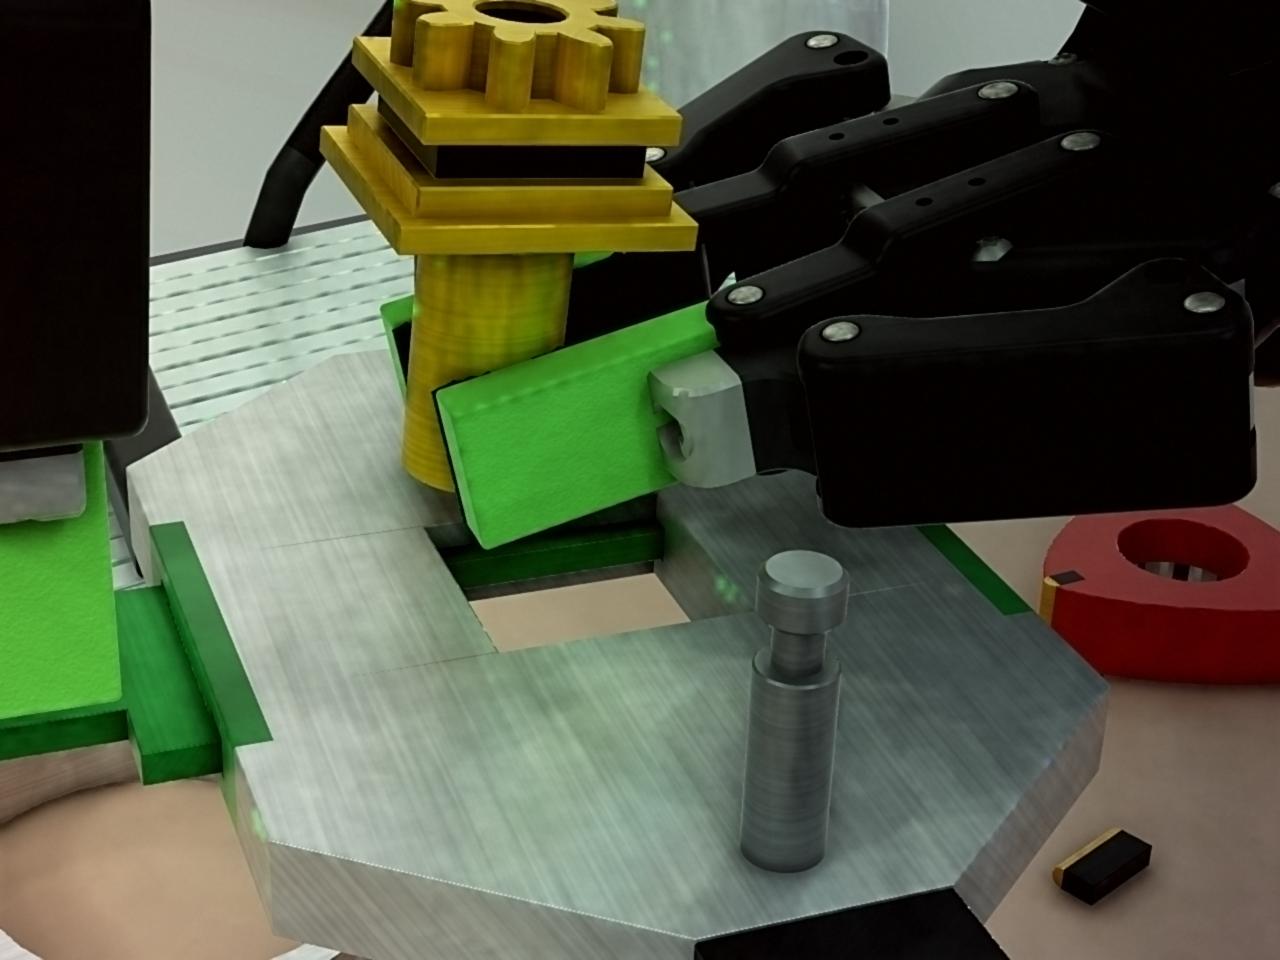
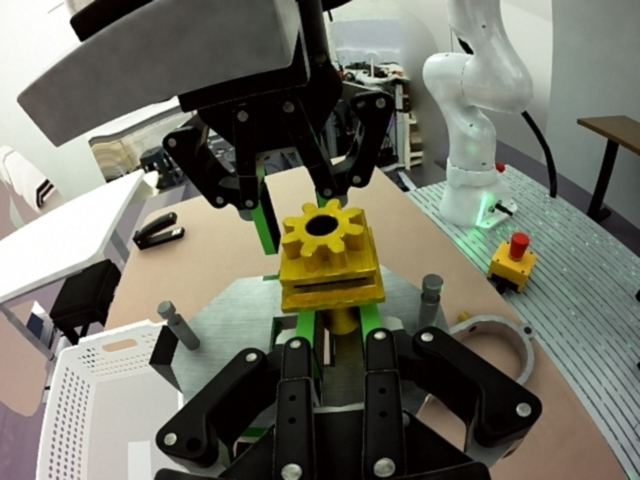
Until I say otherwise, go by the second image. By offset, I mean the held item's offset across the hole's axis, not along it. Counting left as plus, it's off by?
-24.8 mm
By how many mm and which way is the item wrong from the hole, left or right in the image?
24.8 mm right
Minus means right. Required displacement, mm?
24.8 mm
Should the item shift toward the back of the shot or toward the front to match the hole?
Toward the front
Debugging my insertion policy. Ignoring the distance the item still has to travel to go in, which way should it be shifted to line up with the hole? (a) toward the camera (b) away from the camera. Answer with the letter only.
a
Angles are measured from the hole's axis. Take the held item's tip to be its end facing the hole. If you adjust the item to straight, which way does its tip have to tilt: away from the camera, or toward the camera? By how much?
Toward the camera, 5 degrees
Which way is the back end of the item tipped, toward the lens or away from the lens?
Toward the lens
